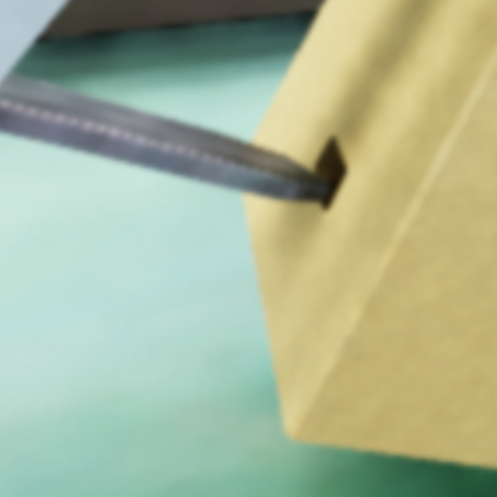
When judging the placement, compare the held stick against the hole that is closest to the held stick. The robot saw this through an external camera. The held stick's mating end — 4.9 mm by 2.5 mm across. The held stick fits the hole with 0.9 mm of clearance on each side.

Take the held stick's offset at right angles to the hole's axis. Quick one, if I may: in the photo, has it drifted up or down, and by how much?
Down, 2 mm

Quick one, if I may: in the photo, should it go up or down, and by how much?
Up, 2 mm

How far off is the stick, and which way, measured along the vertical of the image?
2 mm toward the bottom
